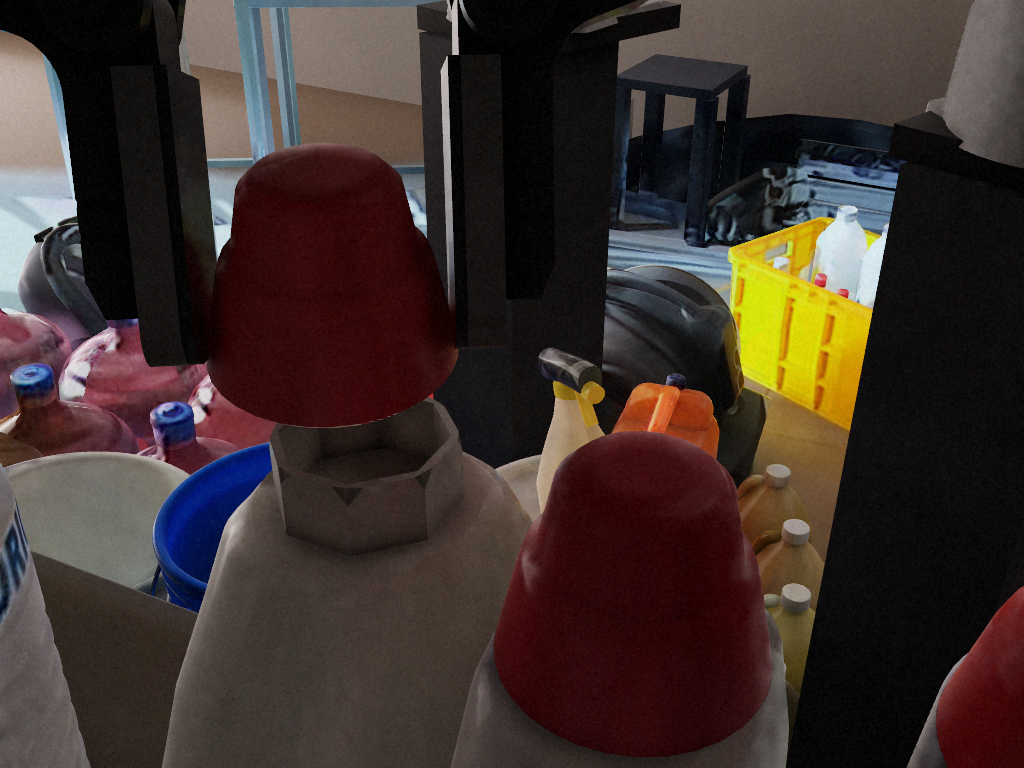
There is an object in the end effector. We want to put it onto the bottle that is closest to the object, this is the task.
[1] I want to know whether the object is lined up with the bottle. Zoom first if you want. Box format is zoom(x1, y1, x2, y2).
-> zoom(80, 0, 560, 480)
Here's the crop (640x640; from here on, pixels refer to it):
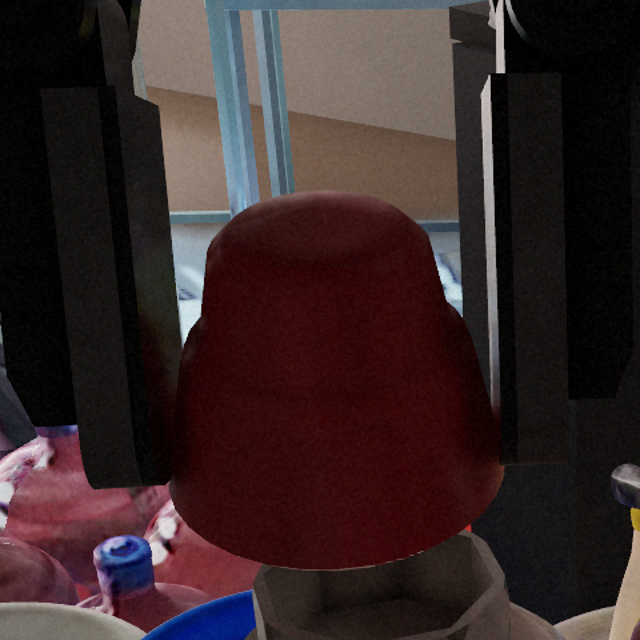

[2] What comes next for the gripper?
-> Swing the object's tail end 7° further from the camera, pivoting on its bottom. Shift the object 3.3 mm to the right. Then push it straight on.

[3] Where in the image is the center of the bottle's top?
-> (379, 577)

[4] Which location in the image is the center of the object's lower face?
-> (339, 471)

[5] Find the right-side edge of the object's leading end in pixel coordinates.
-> (504, 459)

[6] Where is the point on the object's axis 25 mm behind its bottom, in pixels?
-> (320, 258)

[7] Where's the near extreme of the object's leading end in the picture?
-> (346, 577)

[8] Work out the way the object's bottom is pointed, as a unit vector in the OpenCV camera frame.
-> [-0.03, 0.80, 0.61]

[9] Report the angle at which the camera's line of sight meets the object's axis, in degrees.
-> 55°

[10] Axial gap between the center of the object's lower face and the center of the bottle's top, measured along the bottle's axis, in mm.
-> 13.4 mm

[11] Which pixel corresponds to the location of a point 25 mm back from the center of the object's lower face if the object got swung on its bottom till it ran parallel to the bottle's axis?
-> (319, 245)

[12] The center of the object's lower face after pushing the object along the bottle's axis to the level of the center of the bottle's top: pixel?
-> (349, 578)
